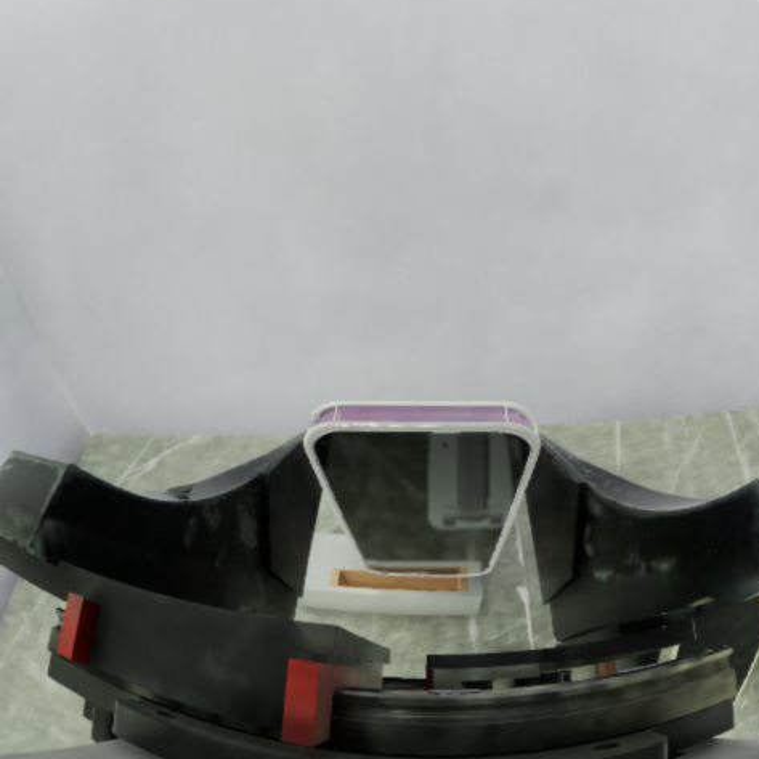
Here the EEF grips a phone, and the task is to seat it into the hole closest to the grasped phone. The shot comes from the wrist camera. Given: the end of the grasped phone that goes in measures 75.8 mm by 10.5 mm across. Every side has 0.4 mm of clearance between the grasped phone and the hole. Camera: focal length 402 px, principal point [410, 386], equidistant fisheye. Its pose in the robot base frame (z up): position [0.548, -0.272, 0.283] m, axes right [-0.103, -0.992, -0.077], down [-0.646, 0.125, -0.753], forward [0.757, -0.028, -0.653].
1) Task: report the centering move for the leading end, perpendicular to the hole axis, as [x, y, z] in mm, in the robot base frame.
[-2.4, 19.1, 0.0]
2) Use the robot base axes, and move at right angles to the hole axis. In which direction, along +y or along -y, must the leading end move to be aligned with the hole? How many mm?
19.1 mm +y
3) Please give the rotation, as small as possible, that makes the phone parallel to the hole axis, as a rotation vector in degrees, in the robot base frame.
[-1, 6, 0]
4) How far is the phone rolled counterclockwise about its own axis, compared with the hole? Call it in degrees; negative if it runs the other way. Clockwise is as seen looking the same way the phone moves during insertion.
0
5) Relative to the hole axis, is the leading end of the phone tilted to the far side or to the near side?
Far side
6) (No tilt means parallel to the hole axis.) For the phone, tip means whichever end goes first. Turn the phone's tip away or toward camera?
toward
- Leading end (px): [427, 569]
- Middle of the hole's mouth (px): [398, 581]
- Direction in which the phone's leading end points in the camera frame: [0.05, 0.68, 0.73]
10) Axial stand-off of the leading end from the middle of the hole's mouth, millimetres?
Unclear from this far: probably 0 to 18 mm. A closer look would help.
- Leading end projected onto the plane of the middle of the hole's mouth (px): [428, 574]
